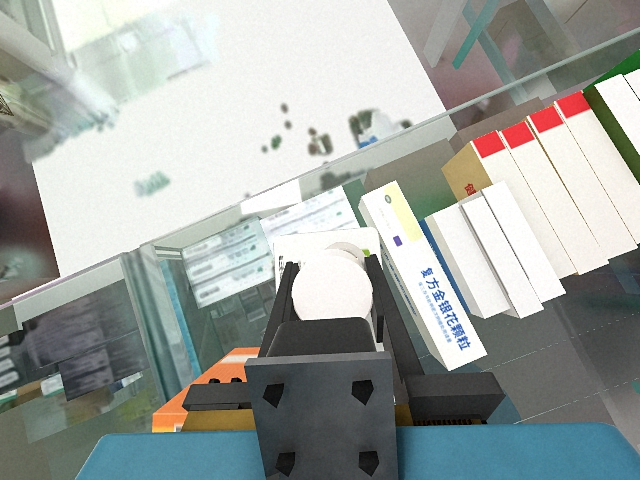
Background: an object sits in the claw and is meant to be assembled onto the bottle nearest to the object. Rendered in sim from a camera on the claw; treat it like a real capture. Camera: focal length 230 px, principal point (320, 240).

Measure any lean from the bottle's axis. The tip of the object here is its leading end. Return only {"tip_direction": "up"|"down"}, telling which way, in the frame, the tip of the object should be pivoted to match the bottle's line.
{"tip_direction": "down"}
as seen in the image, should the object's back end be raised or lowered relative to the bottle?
it should be raised.
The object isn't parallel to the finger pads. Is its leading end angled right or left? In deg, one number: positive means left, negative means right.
0
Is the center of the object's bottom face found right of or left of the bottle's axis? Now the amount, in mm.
Left, 6.4 mm
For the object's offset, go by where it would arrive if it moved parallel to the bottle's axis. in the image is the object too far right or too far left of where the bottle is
too far left
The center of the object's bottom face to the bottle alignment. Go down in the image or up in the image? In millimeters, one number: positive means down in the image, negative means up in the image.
-8.9
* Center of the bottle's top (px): (342, 266)
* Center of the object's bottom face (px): (333, 281)
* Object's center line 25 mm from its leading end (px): (331, 295)
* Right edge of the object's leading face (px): (366, 282)
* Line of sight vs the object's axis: 16°
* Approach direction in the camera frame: [0.08, 0.11, 0.99]
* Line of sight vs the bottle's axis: 1°
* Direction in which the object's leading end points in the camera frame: [0.08, -0.09, 0.99]
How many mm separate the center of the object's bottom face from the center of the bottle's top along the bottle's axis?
Can't tell exactly when looking along the axis: about 14 to 31 mm. A look from the side would settle it.
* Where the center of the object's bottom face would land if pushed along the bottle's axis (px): (333, 279)
